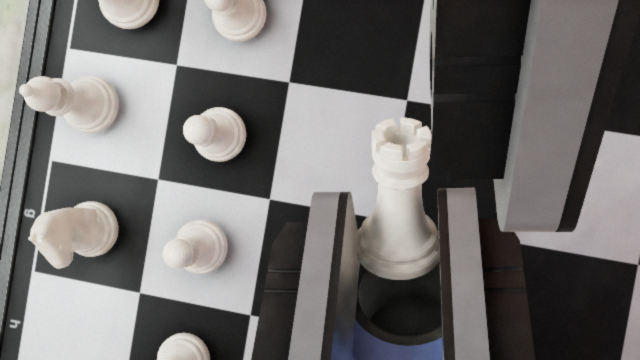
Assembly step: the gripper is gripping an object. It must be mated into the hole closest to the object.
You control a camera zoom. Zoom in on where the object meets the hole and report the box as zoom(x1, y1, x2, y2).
zoom(260, 60, 550, 350)
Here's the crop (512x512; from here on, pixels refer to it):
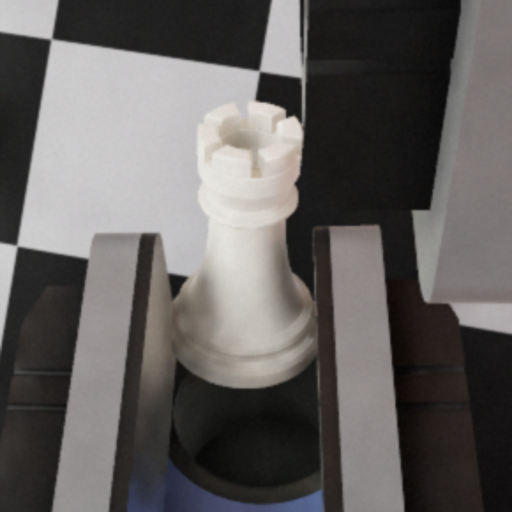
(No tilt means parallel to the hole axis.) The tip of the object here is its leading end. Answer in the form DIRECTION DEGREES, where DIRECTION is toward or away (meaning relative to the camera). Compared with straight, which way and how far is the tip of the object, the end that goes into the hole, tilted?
toward 9
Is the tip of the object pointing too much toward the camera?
Yes
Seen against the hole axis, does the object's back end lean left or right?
Right
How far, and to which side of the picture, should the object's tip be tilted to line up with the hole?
4° to the right
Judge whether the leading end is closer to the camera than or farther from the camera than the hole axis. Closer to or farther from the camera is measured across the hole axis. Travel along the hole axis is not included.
Farther
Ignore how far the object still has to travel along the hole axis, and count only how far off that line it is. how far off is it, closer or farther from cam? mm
farther, 7 mm
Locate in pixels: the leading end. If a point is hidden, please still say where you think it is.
(243, 336)
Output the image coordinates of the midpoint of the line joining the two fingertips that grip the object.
(238, 333)
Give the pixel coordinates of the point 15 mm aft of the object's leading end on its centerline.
(246, 236)
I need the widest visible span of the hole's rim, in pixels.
176
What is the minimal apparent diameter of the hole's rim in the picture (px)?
148
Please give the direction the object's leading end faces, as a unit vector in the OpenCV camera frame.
[0.05, 0.78, 0.63]
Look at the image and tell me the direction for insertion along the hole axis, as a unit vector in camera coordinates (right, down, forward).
[0.12, 0.67, 0.73]
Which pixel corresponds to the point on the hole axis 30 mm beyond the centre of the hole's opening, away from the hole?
(250, 234)
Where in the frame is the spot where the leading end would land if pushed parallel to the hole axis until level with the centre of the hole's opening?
(245, 359)
